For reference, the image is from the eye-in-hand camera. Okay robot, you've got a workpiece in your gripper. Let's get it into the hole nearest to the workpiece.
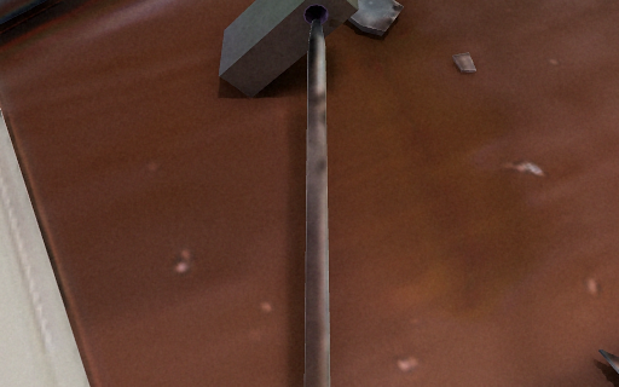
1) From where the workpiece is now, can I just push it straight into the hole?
No. Tilt the workpiece's rear end 5.2° nearer to the camera, pivoting on its leading end. Then push it straight in.
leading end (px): (316, 22)
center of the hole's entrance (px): (316, 14)
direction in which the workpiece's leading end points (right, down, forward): [-0.02, -0.84, 0.55]
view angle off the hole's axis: 35.3°
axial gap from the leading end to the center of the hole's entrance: 3.7 mm
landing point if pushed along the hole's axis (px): (316, 15)
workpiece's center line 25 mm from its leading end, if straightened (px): (317, 68)
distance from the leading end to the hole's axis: 0.4 mm
